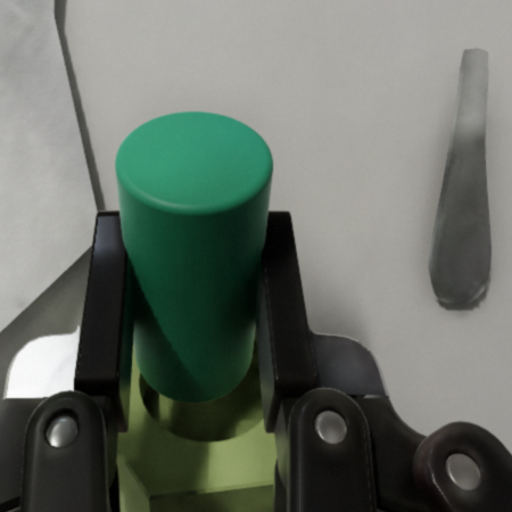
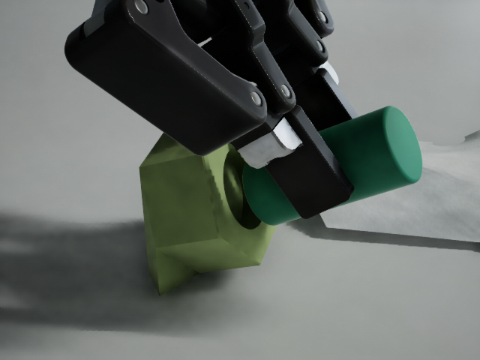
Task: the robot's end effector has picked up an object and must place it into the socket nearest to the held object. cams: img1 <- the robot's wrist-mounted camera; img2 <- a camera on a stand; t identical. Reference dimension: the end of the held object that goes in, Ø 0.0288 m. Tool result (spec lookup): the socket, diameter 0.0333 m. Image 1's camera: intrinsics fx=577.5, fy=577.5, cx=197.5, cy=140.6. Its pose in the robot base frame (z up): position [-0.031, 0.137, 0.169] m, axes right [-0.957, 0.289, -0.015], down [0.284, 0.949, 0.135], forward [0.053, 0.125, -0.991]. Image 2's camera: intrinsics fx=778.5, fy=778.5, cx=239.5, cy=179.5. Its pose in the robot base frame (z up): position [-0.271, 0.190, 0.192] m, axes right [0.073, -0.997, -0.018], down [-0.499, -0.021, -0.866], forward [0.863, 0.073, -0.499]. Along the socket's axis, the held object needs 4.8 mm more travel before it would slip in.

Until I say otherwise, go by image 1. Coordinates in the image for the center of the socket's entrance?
(207, 377)
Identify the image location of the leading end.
(193, 348)
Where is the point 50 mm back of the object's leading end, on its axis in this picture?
(194, 200)
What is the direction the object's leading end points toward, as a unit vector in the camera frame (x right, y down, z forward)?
[-0.01, 0.79, 0.61]
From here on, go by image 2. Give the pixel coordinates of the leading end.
(263, 190)
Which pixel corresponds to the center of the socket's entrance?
(245, 187)
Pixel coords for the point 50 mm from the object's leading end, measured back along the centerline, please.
(376, 152)
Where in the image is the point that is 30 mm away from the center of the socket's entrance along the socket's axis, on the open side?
(315, 174)
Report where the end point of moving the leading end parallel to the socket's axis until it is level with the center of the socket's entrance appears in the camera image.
(252, 192)
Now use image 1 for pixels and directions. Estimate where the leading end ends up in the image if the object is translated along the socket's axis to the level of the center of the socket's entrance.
(193, 361)
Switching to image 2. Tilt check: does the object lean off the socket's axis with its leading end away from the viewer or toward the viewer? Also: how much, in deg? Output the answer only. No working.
away, 4°
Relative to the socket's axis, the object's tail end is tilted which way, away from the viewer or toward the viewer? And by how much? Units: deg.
toward, 4°
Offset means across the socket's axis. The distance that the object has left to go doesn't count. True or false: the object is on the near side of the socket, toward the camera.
False
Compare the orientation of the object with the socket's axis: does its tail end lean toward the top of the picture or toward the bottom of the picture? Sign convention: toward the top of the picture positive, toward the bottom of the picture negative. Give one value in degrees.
7
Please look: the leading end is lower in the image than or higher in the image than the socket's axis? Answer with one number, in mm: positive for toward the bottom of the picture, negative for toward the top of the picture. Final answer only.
2.7
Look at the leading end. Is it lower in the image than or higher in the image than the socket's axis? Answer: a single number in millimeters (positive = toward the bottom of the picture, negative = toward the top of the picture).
2.7
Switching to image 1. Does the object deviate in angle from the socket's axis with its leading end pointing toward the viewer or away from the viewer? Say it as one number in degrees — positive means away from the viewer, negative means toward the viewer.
8
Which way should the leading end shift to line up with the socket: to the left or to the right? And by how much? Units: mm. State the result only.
right, 3.4 mm
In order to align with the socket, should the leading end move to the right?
yes
